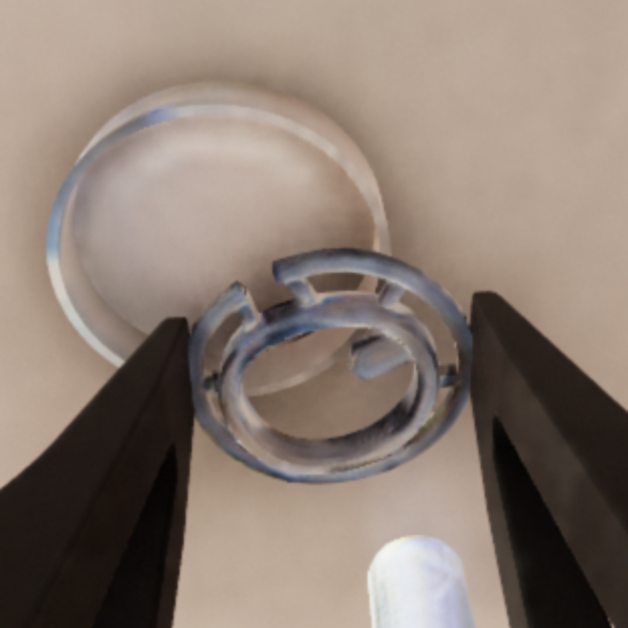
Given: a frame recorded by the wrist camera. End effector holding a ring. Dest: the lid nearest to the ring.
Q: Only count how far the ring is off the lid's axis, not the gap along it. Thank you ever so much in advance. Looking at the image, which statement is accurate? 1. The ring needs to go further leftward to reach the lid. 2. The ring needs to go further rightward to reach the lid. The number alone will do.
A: 1
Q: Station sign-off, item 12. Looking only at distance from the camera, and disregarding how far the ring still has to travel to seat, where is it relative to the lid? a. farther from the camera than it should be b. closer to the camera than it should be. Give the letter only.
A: a
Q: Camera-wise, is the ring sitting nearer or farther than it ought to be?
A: farther
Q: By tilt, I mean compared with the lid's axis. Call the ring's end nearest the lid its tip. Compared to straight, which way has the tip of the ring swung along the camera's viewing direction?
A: Toward the camera
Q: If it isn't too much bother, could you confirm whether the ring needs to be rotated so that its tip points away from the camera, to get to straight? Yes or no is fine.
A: Yes
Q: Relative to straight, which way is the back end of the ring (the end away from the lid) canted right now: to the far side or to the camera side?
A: Far side
